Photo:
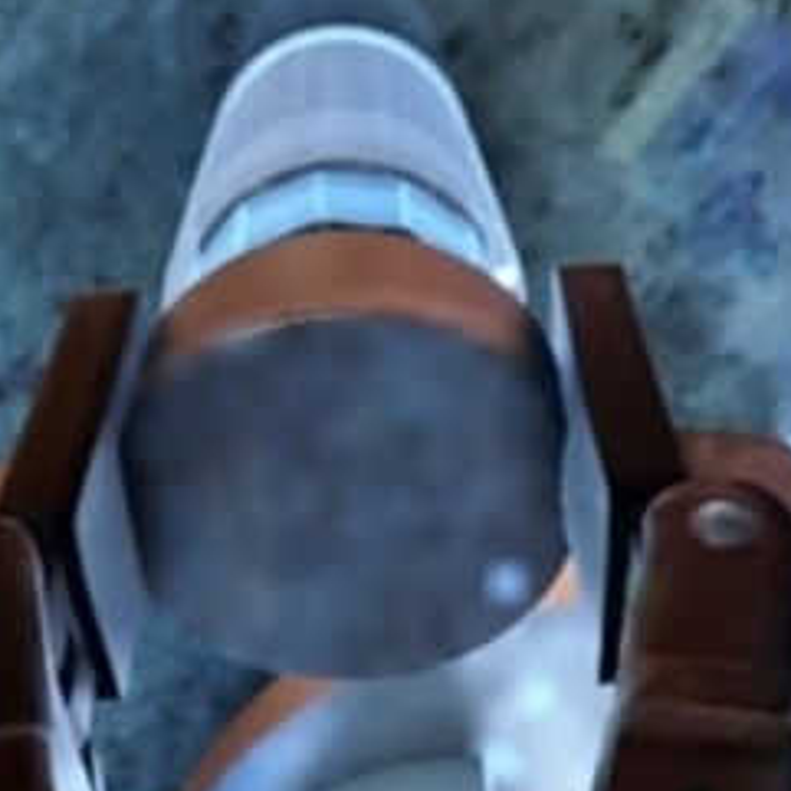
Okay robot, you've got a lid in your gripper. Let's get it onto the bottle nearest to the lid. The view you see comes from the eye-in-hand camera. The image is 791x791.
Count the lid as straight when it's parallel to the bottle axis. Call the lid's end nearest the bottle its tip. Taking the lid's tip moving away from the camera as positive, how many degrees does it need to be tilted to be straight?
8°

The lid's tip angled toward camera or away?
toward

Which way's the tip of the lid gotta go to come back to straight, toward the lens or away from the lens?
Away
